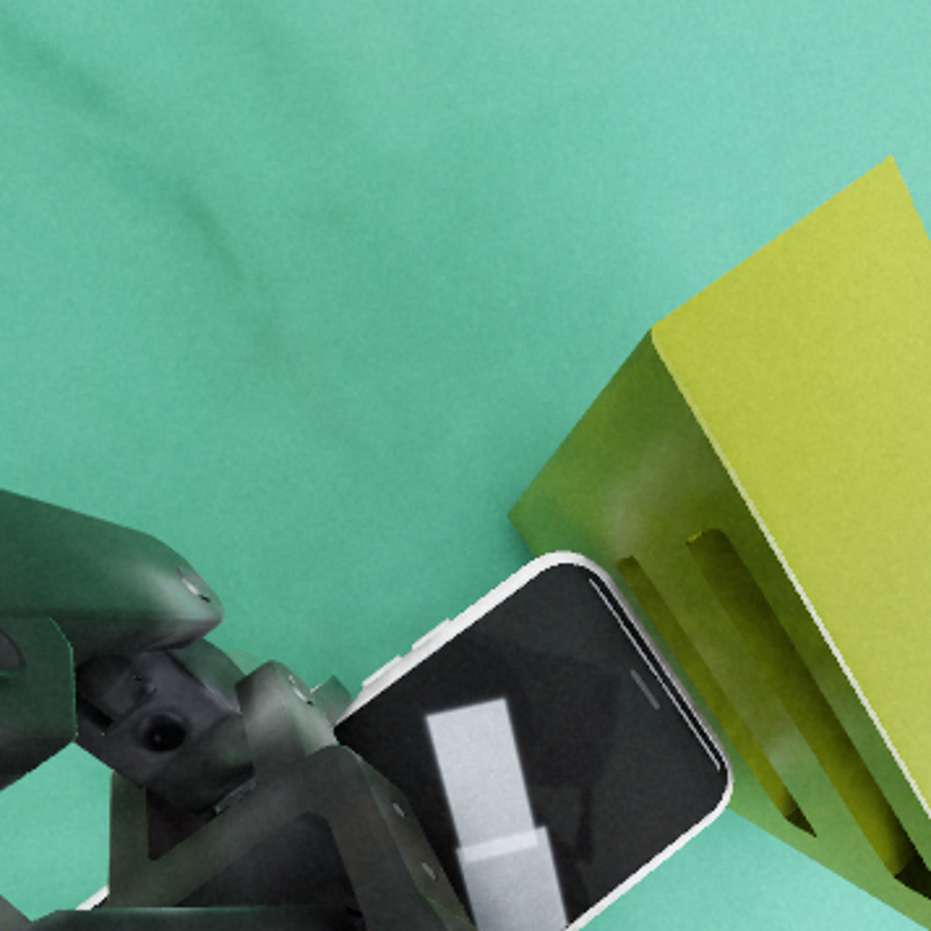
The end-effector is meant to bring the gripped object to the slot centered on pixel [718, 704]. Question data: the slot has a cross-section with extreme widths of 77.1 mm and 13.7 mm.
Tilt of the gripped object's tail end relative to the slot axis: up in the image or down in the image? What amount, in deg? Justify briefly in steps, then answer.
Leading end at (665, 665)
50 mm back along its center line: (493, 796)
If it were straight, that would be at (495, 801)
The difference has a component of 5.0 px up in the image
At about 4.42 px/mm, that's 5.0 / 4.42 = 1.1 mm
Its tail end leans asin(1.1 / 50) = 1° that way, so its leading end points down in the image
Answer: up, 1 deg

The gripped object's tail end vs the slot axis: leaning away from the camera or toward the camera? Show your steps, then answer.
If it were straight, the gripped object would be seen about 74° from end-on
It's seen about 77° from end-on
Its tail end leans 77 - 74 = 3° away from the camera, so its leading end points toward the camera
Answer: away

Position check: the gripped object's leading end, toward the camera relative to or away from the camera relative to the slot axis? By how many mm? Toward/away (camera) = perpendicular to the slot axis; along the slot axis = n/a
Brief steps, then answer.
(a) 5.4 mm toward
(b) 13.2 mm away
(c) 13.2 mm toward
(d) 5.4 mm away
Leading end at (665, 665), slot at (718, 704)
Gap along the axis ≈ 2.0 mm
Pushed straight in, it lands at (672, 660)
Its miss has a component of 7.2 px away from the camera
Scale that way ≈ 1.34 px/mm
Offset = 7.2 / 1.34 = 5.4 mm
Answer: d

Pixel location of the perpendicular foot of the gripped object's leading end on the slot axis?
(712, 709)
